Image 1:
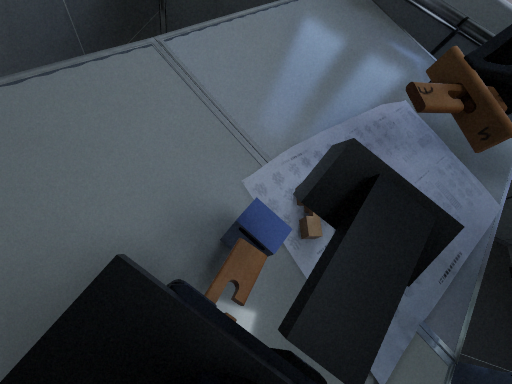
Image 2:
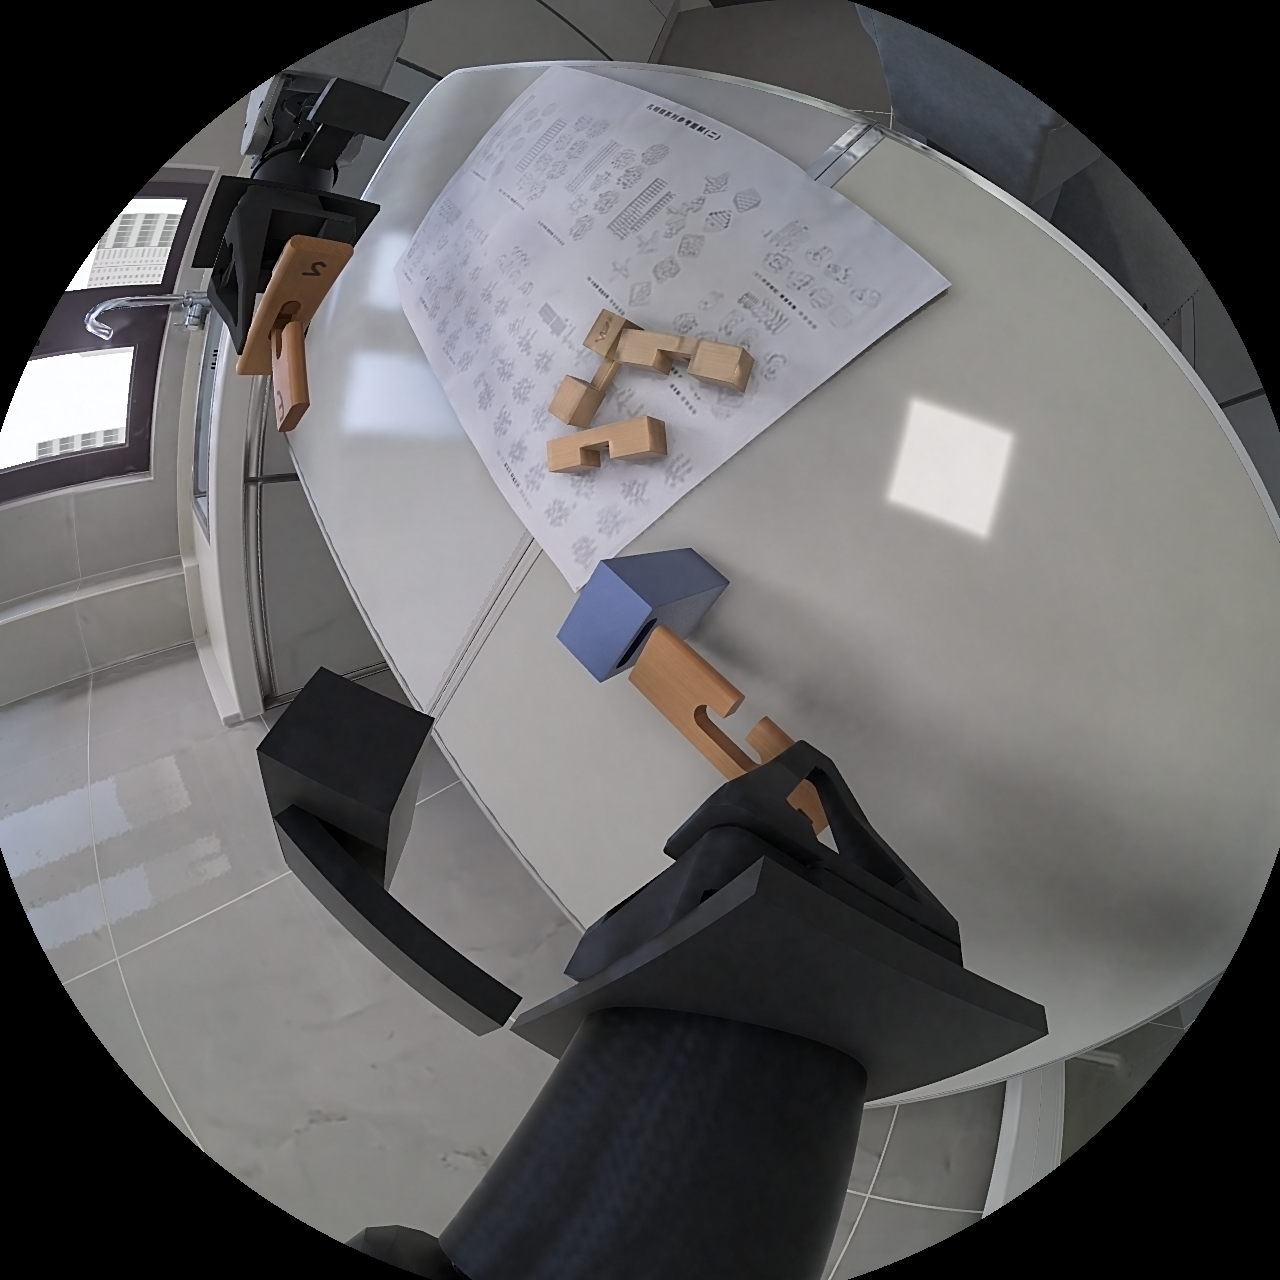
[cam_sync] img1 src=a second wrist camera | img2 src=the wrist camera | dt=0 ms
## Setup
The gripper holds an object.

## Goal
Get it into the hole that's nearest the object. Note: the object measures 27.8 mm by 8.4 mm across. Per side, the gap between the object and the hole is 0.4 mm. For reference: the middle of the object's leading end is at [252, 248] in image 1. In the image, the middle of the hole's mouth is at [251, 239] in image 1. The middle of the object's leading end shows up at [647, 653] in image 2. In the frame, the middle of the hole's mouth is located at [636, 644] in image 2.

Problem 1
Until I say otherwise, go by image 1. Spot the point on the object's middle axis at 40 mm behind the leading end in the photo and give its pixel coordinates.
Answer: [227, 293]

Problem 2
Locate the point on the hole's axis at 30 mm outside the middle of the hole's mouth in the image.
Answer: [228, 267]

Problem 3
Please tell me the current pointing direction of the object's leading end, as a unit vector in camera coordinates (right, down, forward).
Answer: [0.43, -0.64, 0.63]

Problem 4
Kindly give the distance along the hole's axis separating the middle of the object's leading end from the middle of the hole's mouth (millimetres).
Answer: 7.9 mm

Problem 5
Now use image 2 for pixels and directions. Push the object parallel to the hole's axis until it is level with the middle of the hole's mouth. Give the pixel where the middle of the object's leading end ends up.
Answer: [633, 639]

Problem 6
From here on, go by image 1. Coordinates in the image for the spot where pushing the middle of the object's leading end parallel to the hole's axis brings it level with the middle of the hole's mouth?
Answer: [258, 241]

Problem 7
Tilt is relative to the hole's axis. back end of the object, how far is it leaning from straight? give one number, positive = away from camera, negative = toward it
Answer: -9.5°

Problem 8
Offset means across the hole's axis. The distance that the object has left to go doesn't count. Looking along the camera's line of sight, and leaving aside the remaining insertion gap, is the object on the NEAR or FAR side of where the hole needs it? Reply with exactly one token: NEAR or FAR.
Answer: NEAR

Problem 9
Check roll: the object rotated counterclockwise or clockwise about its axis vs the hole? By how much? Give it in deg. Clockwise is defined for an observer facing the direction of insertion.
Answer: counterclockwise, 0.3°

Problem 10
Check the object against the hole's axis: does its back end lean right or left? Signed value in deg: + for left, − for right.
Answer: -8.3

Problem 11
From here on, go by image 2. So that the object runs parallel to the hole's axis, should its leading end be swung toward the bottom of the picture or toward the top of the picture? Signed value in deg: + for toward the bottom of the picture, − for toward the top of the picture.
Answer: -0.6
